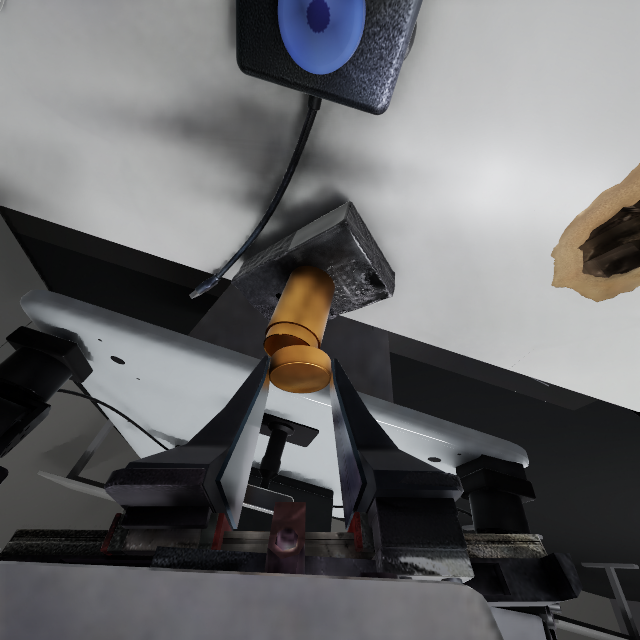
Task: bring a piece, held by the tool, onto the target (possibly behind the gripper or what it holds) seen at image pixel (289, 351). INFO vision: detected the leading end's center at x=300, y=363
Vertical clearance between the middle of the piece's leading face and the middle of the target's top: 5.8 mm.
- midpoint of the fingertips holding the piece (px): x=301, y=362
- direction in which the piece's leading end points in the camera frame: [0.00, -0.74, 0.67]
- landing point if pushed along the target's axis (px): x=303, y=354
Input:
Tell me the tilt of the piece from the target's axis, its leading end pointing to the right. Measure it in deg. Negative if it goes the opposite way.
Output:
-11.3
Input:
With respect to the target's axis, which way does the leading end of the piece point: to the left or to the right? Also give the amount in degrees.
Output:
11.3 deg left
